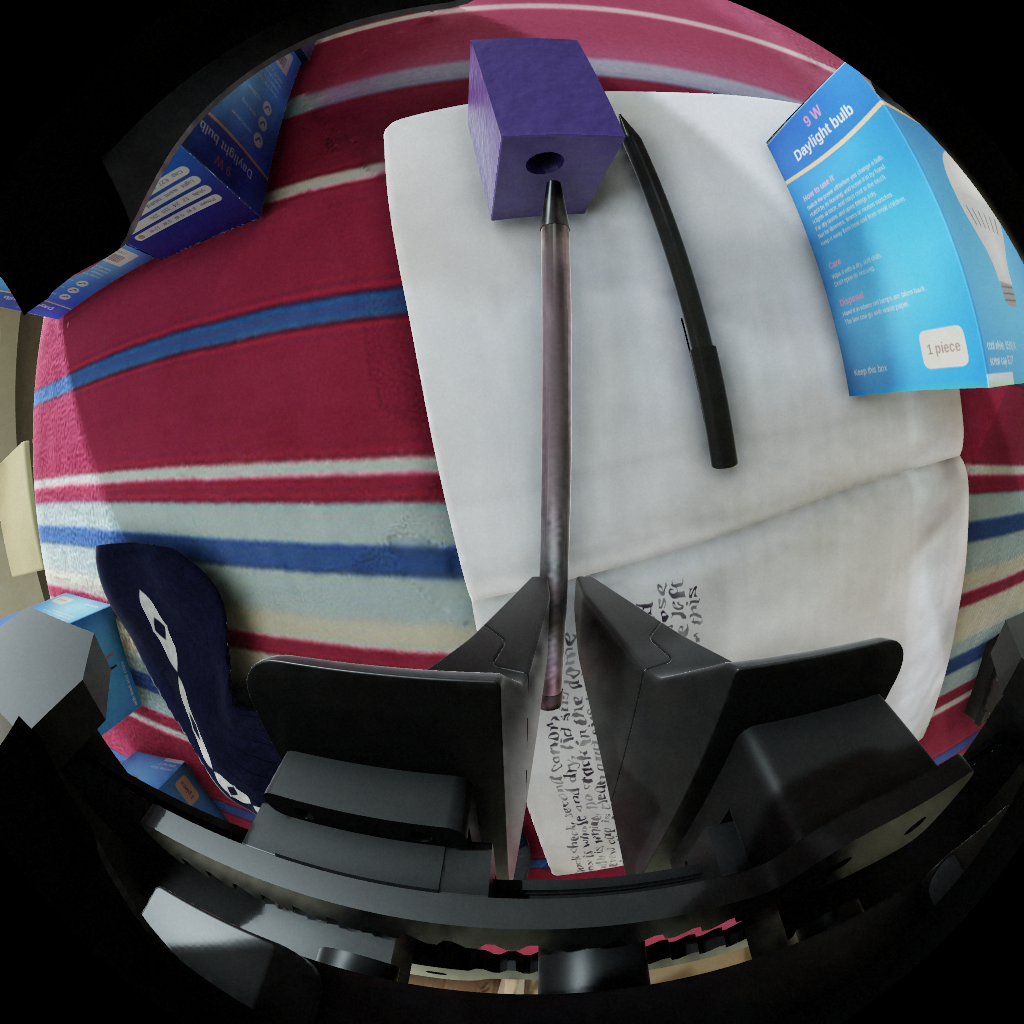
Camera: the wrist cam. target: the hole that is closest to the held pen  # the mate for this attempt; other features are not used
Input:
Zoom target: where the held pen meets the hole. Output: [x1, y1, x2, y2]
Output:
[500, 110, 660, 270]
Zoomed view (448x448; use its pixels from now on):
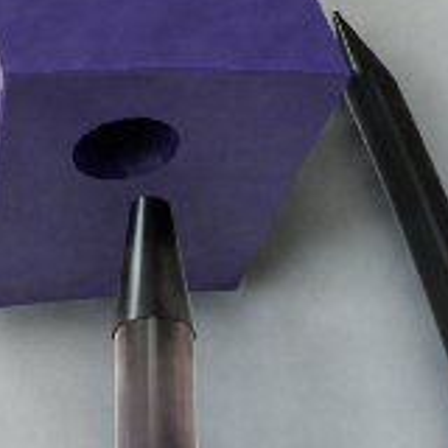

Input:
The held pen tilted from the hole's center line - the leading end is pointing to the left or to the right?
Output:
right

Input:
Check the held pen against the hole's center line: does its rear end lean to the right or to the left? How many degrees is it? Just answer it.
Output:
11.2° left

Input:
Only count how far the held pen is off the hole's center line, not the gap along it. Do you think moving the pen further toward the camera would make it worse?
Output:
No

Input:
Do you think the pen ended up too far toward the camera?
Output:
No
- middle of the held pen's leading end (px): [149, 199]
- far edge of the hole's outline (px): [135, 178]
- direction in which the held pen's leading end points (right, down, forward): [0.01, -0.99, -0.16]
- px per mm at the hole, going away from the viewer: 5.8
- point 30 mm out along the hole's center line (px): [199, 400]
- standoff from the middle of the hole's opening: 3 mm
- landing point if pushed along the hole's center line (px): [142, 178]
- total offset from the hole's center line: 6 mm
